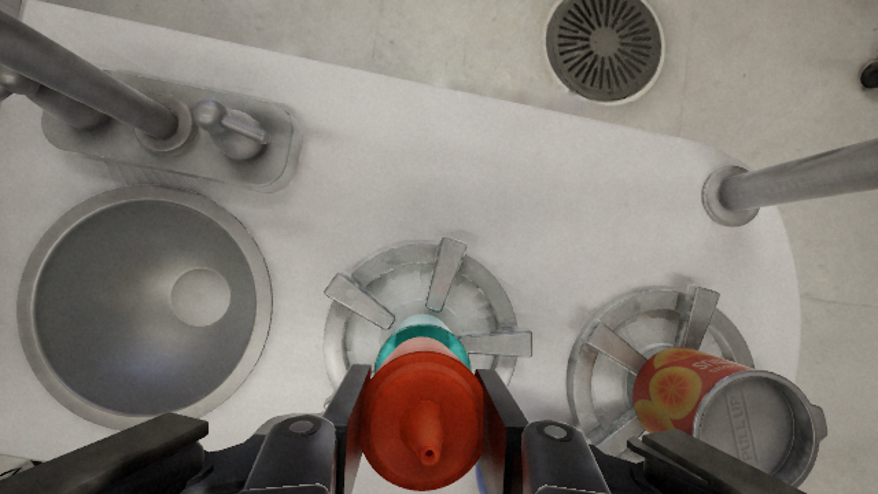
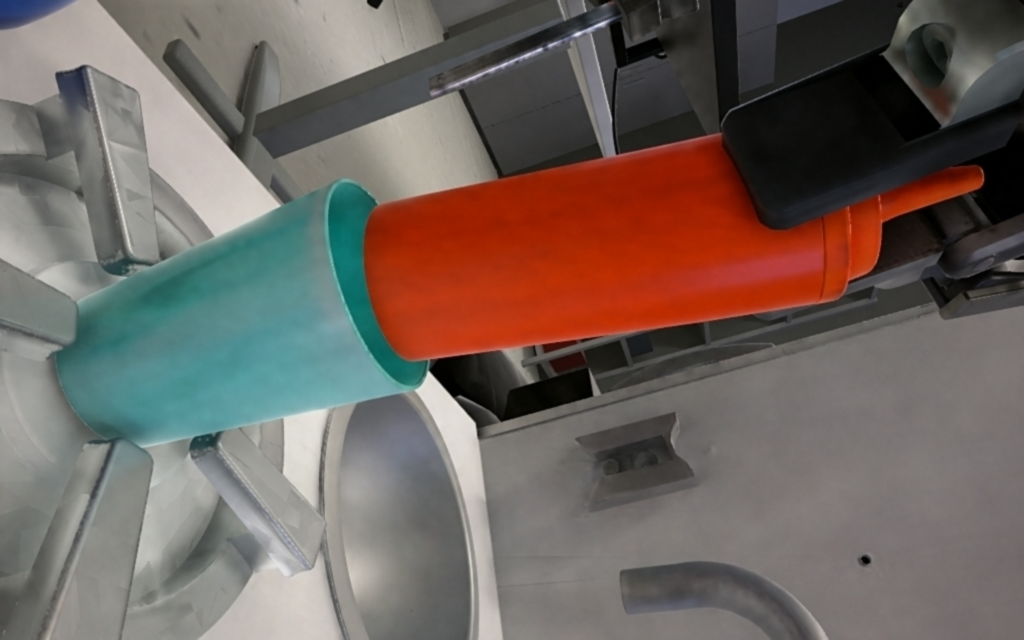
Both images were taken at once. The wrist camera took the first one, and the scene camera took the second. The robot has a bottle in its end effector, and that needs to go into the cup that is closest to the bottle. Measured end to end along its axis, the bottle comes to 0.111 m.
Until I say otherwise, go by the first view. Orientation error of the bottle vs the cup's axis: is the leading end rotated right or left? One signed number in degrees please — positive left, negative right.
0
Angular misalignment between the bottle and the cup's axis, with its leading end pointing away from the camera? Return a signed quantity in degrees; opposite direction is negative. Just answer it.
9
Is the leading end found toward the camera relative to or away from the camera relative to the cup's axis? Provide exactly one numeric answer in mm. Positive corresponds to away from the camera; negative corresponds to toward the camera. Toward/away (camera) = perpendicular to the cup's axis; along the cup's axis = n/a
-0.4
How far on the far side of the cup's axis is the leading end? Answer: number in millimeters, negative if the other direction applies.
-0.4
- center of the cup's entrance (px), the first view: (423, 372)
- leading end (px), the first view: (421, 373)
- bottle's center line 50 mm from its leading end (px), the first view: (422, 394)
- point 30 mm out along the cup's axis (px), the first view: (423, 394)
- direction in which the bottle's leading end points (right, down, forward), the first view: [-0.05, 0.18, 0.98]
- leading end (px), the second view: (400, 282)
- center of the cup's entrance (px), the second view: (384, 284)
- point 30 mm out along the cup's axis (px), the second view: (514, 241)
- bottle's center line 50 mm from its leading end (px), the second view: (631, 241)
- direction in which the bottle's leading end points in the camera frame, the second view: [-0.96, 0.15, 0.24]
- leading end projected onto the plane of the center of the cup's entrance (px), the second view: (386, 287)
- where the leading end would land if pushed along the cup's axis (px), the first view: (421, 371)
